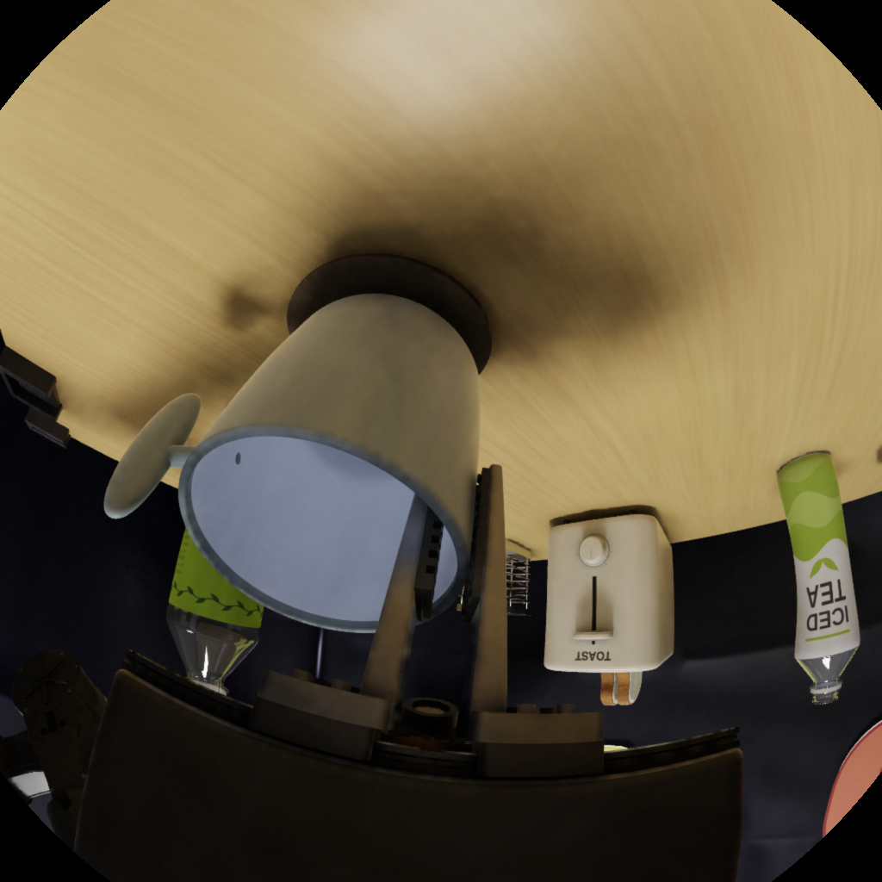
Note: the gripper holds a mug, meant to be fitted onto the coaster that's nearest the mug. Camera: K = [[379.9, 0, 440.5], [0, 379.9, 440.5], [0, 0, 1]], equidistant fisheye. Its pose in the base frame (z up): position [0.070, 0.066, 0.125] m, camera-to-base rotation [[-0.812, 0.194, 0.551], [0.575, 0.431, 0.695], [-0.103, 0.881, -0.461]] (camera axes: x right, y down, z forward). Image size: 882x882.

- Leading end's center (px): [378, 392]
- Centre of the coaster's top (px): [385, 343]
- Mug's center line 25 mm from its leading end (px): [365, 421]
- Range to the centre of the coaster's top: 18.7 cm
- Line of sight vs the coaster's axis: 49°
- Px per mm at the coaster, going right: 2.0
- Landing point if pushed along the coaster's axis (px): [389, 344]
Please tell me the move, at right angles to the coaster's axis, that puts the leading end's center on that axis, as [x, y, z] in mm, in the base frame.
[0.8, -2.0, 0.0]
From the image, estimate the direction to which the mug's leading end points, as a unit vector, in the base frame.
[0.31, 0.37, -0.88]
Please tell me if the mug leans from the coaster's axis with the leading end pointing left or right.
Right
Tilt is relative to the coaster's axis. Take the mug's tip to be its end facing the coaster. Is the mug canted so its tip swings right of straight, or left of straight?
Right
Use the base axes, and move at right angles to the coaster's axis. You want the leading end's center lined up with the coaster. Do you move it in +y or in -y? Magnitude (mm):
2 mm -y
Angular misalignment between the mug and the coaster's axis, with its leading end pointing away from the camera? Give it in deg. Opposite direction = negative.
28
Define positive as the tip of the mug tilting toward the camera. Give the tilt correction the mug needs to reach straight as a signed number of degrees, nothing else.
28
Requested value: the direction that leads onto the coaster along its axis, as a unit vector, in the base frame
[0.00, 0.00, -1.00]
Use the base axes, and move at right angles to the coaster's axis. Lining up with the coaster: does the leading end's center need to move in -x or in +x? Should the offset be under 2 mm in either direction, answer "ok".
ok
